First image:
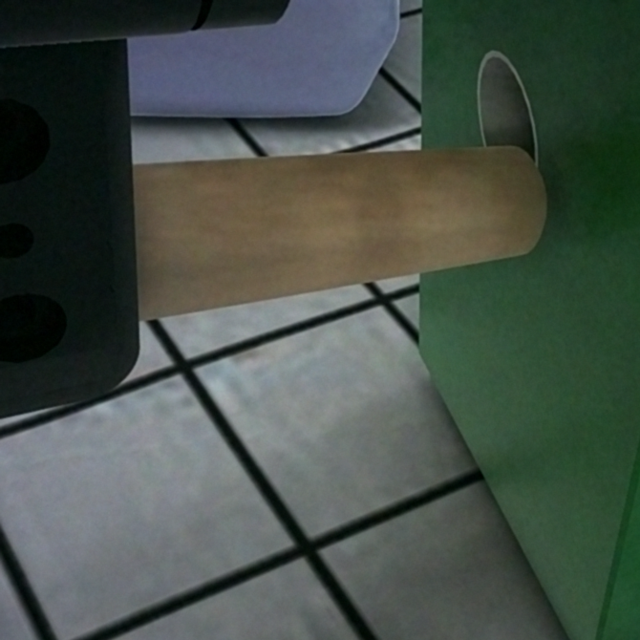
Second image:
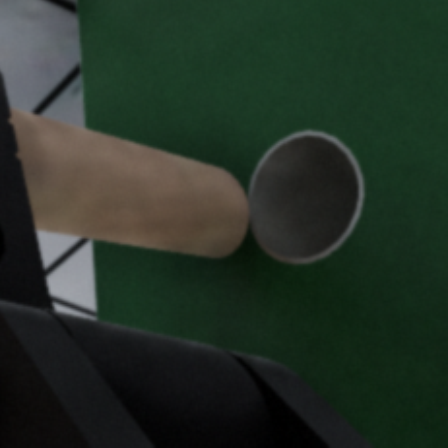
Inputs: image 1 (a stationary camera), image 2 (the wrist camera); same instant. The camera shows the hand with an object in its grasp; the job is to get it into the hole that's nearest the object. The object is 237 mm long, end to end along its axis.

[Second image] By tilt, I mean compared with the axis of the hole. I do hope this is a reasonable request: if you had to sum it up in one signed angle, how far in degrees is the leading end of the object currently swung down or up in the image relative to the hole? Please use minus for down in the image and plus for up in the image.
+12.1°

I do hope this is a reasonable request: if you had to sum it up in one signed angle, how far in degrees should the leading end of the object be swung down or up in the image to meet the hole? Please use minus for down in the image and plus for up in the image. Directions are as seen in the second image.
-12.1°

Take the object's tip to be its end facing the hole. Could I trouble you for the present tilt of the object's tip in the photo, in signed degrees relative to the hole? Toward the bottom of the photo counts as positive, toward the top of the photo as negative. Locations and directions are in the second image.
-12.1°

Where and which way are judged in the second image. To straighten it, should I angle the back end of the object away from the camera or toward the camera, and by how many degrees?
Away from the camera, 4.9 degrees

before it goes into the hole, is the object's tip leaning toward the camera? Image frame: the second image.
no

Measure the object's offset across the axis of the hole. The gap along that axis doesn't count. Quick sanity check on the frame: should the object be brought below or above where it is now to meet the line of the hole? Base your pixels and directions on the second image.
Above

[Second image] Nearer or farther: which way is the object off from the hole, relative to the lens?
Farther
